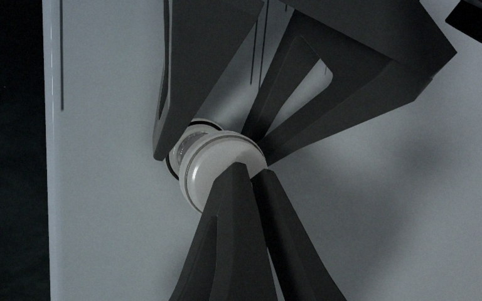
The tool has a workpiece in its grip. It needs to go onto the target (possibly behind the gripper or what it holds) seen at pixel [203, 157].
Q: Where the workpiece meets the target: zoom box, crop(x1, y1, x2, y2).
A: crop(150, 70, 320, 240)
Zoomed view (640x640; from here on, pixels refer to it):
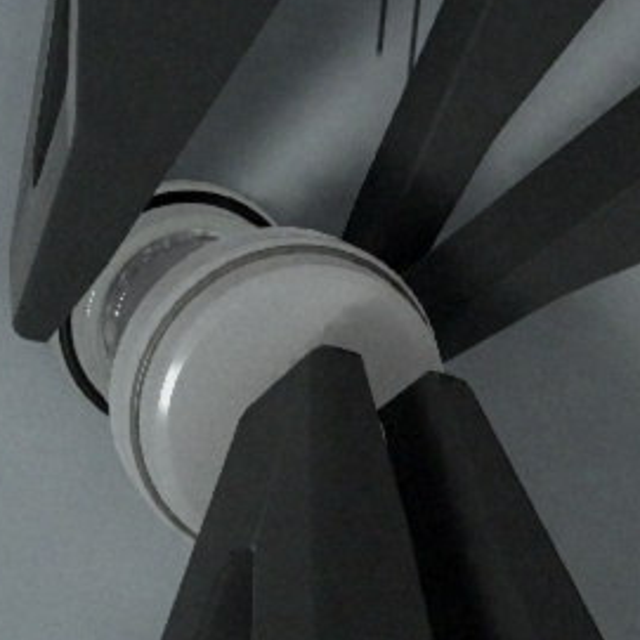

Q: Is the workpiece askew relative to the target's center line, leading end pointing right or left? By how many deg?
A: right, 1°

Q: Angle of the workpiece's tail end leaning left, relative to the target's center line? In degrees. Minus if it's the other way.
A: 1

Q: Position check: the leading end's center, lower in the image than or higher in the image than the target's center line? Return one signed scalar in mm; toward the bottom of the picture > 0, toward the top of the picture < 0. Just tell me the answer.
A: -1.3

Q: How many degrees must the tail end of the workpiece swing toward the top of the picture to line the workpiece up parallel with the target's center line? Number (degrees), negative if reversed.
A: -1
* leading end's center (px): [269, 387]
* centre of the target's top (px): [201, 327]
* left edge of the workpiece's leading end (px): [107, 406]
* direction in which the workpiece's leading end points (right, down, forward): [-0.36, -0.22, 0.91]
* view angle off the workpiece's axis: 25°
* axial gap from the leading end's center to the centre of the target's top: 25.9 mm
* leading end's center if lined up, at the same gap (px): [284, 399]
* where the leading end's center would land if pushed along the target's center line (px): [188, 316]
